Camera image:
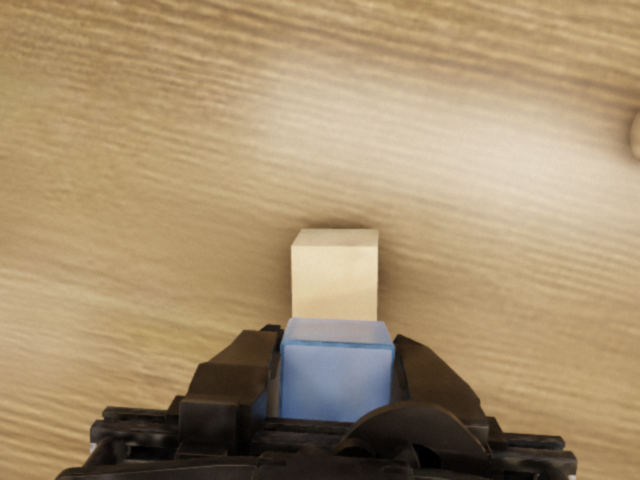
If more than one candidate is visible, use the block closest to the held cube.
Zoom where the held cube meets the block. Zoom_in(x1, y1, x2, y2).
zoom_in(200, 170, 510, 480)
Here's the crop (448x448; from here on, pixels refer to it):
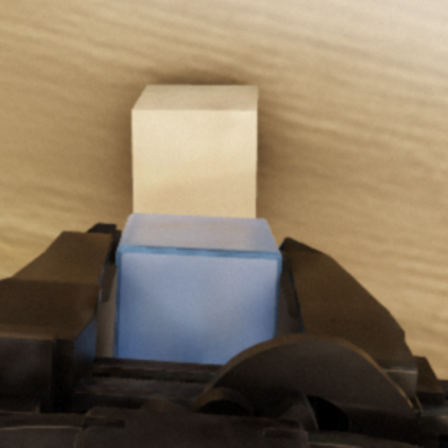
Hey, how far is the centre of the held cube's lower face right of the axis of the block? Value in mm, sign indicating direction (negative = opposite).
+2.0
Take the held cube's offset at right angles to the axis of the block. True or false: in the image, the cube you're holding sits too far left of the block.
False
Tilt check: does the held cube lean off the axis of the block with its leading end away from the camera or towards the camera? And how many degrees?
away, 10°
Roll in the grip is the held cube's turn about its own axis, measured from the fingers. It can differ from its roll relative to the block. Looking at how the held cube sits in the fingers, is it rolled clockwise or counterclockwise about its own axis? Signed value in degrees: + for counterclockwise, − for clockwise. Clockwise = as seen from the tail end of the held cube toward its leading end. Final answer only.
+1
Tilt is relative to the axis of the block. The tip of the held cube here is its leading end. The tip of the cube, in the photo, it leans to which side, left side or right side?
left
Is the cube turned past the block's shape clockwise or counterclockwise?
clockwise
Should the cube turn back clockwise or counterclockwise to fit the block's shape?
counterclockwise
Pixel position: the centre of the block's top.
[194, 233]
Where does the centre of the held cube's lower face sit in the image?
[194, 285]
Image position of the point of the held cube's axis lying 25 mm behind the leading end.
[195, 323]
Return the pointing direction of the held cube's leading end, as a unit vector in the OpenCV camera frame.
[0.02, -0.07, 1.00]
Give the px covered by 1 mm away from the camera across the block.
3.9
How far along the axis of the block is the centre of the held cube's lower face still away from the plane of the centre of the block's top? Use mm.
27.3 mm
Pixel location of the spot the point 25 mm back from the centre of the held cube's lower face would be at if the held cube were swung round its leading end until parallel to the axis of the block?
[184, 344]
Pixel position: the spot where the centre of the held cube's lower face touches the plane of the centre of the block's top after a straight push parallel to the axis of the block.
[202, 236]
